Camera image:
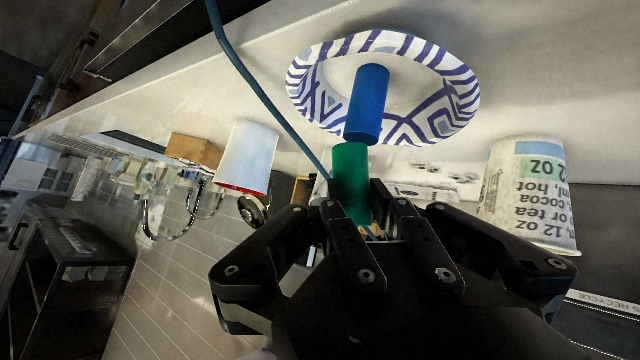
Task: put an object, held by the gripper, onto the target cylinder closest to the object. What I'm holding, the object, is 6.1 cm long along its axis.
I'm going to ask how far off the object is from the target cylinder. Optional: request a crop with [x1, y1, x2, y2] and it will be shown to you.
[280, 110, 440, 270]
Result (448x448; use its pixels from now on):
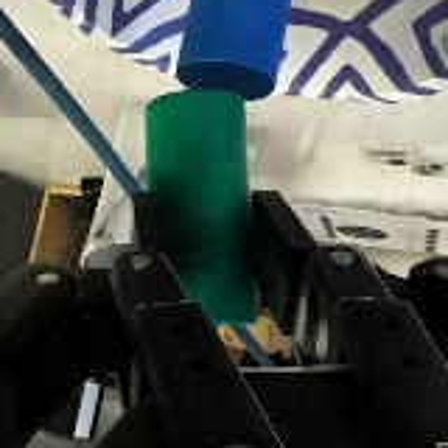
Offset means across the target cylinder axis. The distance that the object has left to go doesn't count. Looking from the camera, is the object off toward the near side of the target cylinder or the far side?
Near side
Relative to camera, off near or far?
Near
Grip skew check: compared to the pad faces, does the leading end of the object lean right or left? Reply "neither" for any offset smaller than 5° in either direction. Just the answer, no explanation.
neither
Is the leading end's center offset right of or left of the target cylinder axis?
Left
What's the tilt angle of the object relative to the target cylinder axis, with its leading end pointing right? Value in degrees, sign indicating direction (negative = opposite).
-13.6
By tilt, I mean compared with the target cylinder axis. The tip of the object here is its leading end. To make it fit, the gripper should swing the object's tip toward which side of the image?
Right
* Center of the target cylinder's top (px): [224, 83]
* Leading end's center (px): [193, 106]
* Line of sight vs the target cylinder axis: 67.9°
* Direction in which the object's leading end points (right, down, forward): [-0.02, -0.98, 0.21]
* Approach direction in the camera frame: [0.22, -0.96, 0.18]
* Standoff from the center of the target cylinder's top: 10 mm
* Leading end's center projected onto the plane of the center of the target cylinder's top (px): [200, 72]
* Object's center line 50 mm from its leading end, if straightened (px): [157, 280]
